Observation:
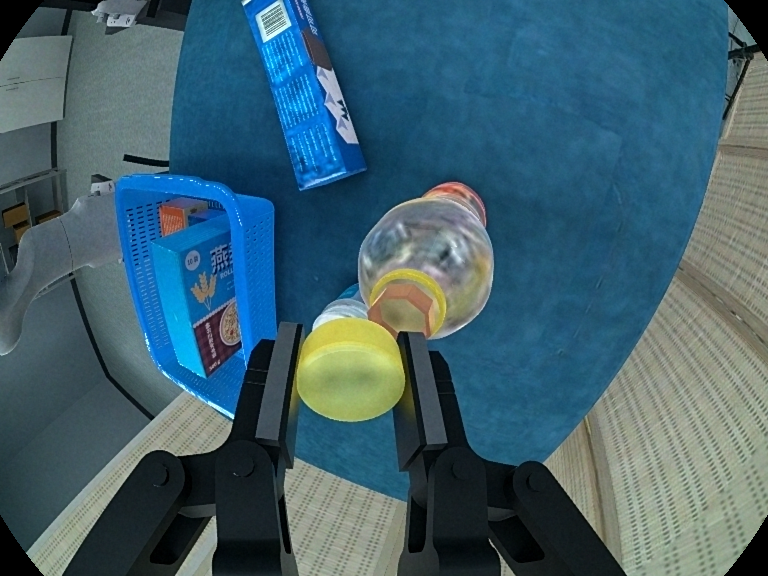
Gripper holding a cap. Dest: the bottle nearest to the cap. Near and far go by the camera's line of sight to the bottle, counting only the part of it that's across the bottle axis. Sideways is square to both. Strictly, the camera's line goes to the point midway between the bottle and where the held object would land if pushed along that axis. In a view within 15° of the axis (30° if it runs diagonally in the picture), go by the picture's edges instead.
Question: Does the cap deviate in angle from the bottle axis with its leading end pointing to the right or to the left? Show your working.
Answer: Leading end at (350, 357)
10 mm back along its center line: (350, 379)
If it were straight, that would be at (336, 378)
The difference has a component of 12.8 px to the right
At about 3.66 px/mm, that's 12.8 / 3.66 = 3.5 mm
Its back end leans asin(3.5 / 10) = 20° that way, so its leading end points to the left
=> Left
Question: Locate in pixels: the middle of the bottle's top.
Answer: (398, 324)
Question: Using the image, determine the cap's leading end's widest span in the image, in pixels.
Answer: 97
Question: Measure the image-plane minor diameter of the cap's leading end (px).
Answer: 76
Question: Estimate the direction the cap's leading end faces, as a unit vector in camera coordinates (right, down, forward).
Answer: [-0.09, -0.44, 0.89]
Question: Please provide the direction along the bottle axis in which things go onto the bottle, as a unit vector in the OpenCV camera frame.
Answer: [0.30, -0.41, 0.86]
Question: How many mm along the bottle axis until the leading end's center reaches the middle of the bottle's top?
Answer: 23.4 mm
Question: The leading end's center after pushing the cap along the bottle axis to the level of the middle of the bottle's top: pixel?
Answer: (375, 318)
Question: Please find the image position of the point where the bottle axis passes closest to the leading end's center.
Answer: (377, 364)
